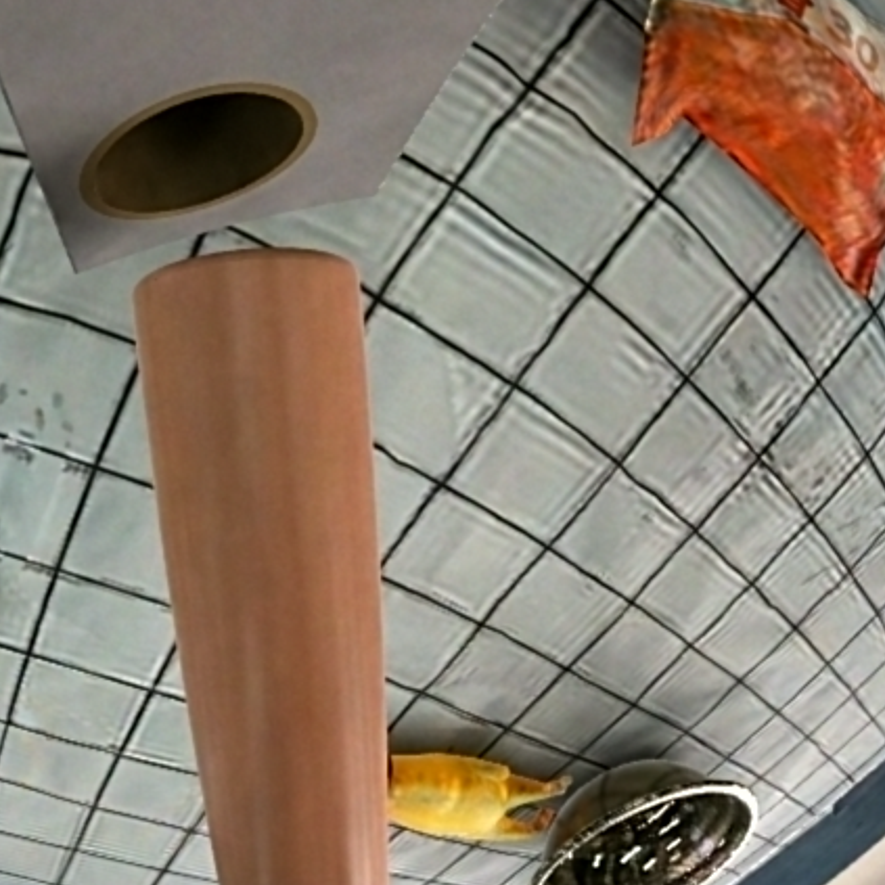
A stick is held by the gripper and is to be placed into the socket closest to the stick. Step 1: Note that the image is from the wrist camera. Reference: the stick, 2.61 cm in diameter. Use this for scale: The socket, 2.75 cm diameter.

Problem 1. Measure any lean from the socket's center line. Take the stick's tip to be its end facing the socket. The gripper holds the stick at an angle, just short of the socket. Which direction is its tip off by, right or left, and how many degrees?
Right, 14 degrees

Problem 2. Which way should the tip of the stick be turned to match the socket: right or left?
Left

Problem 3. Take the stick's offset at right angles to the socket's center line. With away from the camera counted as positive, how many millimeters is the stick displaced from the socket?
-4 mm

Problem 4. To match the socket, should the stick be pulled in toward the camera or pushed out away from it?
Pushed out

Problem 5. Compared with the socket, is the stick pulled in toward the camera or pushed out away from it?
Pulled in

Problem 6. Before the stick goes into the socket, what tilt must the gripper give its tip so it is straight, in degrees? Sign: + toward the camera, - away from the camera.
-7°
